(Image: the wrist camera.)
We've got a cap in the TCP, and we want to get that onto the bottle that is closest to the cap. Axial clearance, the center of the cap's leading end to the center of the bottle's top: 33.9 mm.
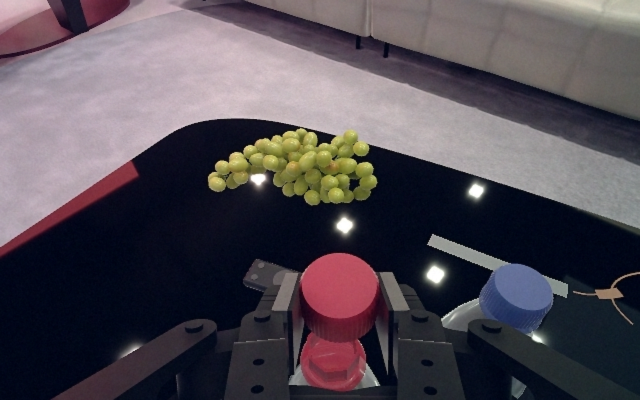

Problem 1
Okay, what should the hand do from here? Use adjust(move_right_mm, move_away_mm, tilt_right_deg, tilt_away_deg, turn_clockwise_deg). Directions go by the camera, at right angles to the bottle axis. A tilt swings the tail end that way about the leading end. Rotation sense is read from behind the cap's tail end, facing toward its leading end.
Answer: adjust(-2.7, -1.2, 1, 1, 0)

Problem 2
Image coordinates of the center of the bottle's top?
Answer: [333, 345]

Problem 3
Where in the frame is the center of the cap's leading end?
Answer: [339, 305]

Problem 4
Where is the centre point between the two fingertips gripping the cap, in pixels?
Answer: [339, 302]

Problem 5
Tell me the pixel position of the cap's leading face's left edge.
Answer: [300, 304]

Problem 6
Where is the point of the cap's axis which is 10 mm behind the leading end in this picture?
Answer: [339, 292]

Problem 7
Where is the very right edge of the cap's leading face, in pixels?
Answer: [378, 305]

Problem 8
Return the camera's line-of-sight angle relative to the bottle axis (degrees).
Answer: 24

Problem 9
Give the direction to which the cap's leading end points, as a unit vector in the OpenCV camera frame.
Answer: [0.04, 0.69, 0.72]

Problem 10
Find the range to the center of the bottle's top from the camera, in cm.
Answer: 18.5 cm

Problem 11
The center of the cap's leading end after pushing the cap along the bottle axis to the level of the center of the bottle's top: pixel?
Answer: [338, 342]
